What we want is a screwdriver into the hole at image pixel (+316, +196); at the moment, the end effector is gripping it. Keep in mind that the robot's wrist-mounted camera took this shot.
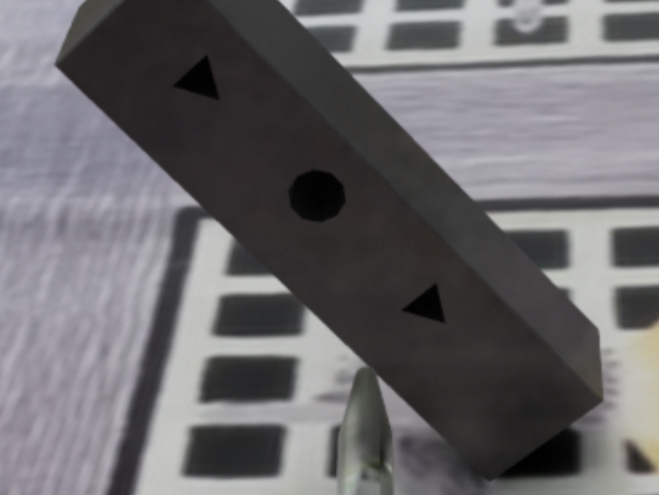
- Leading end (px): [366, 375]
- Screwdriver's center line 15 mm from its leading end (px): [363, 443]
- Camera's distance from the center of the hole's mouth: 27.6 cm
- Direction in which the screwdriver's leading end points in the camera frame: [0.08, -0.60, 0.79]
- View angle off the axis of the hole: 26°
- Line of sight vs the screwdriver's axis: 31°
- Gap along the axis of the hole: 30.5 mm
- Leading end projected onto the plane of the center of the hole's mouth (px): [379, 254]
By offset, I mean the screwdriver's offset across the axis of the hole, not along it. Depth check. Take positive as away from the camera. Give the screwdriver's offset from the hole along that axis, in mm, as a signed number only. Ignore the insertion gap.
+7.2
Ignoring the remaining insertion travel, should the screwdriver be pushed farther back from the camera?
No.
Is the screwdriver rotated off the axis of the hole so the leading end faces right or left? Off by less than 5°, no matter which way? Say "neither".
neither
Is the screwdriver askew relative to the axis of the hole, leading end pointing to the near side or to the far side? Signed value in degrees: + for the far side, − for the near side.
+1
